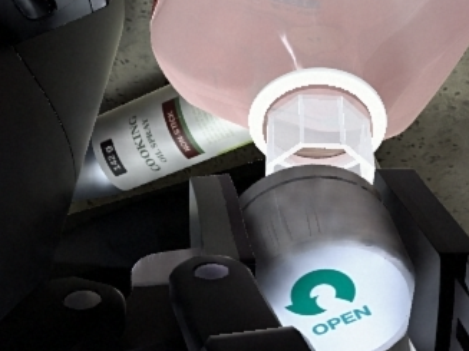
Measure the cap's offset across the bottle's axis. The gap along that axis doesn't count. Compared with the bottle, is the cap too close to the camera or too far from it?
Too close

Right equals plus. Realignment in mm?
3.1 mm

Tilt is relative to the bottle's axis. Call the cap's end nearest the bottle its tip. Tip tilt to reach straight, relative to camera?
9° toward the camera.

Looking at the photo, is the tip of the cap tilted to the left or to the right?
To the left.

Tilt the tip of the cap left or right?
Right
